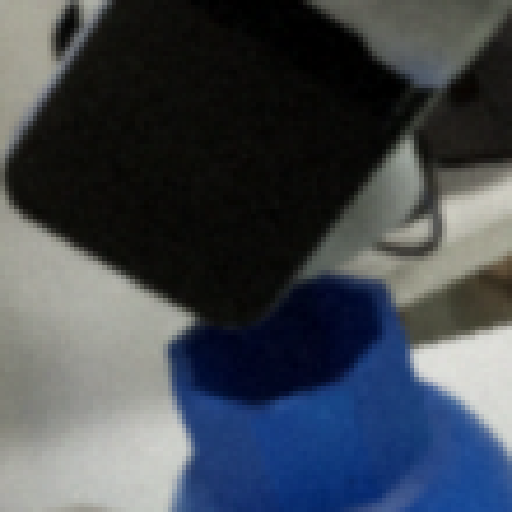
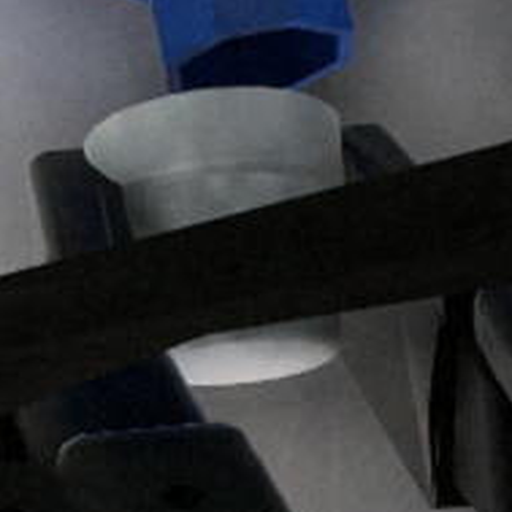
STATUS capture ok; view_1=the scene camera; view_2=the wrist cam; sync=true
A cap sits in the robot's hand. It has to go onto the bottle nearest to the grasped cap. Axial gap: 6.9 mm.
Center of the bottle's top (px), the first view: (283, 338)
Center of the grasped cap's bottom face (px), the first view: (270, 222)
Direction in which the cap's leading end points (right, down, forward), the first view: [0.15, 0.87, 0.47]
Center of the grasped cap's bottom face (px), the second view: (209, 132)
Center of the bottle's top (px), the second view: (258, 63)
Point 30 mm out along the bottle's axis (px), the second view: (322, 350)
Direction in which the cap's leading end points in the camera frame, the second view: [-0.06, -0.93, 0.37]
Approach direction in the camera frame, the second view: [-0.11, -0.92, 0.38]
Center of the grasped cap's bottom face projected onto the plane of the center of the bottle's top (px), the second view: (196, 69)
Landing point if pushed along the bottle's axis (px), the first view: (291, 293)

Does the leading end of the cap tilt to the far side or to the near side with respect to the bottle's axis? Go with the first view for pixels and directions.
Near side

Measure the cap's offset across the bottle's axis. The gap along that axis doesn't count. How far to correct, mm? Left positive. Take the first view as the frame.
1.7 mm

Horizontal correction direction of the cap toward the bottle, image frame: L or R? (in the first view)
L

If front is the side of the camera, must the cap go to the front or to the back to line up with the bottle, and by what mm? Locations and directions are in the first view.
To the front, 6.2 mm.
